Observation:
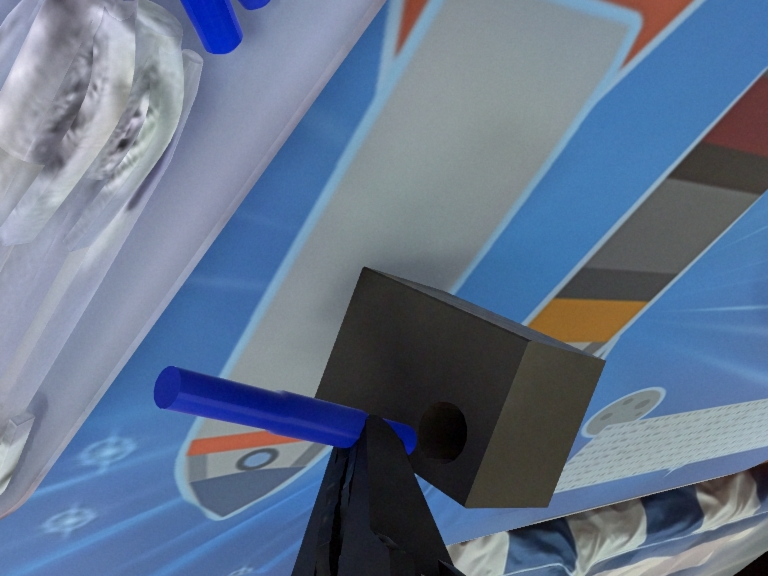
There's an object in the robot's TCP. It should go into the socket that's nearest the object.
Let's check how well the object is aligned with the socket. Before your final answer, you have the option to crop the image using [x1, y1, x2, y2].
[250, 296, 530, 576]
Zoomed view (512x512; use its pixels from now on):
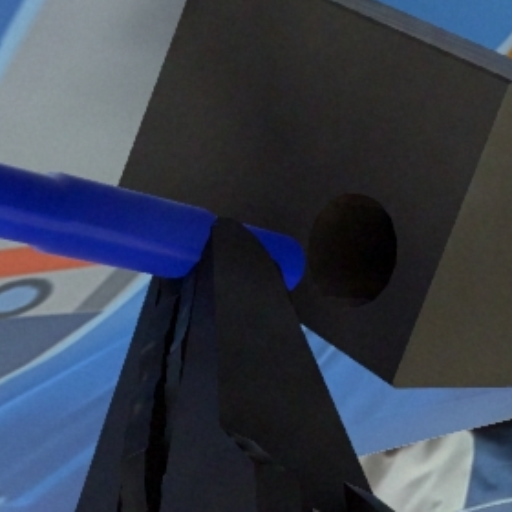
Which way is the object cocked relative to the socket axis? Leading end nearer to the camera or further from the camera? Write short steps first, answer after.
If it were straight, the object would be seen about 41° from end-on
It's seen about 38° from end-on
Its back end leans 41 - 38 = 3° nearer to the camera, so its leading end points further from the camera
Answer: Further
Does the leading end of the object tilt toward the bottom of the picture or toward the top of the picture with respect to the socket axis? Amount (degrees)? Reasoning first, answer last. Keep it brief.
Leading end at x=288, y=265
30 mm back along its center line: x=87, y=220
If it were straight, that would be at x=72, y=247
The difference has a component of 28.6 px toward the top of the picture
At about 11.25 px/mm, that's 28.6 / 11.25 = 2.5 mm
Its back end leans asin(2.5 / 30) = 5° that way, so its leading end points toward the bottom of the picture
Answer: 5° down
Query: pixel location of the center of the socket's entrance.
x=351, y=249
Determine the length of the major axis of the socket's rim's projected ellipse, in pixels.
116
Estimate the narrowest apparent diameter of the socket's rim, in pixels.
89
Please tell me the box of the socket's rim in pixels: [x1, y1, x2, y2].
[307, 192, 397, 308]
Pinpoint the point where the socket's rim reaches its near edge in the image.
x=397, y=253
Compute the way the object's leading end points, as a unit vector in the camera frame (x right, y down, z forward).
[0.63, 0.28, 0.73]
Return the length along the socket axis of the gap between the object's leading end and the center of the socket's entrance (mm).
10.3
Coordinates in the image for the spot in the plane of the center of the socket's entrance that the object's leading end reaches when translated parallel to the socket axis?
x=349, y=270
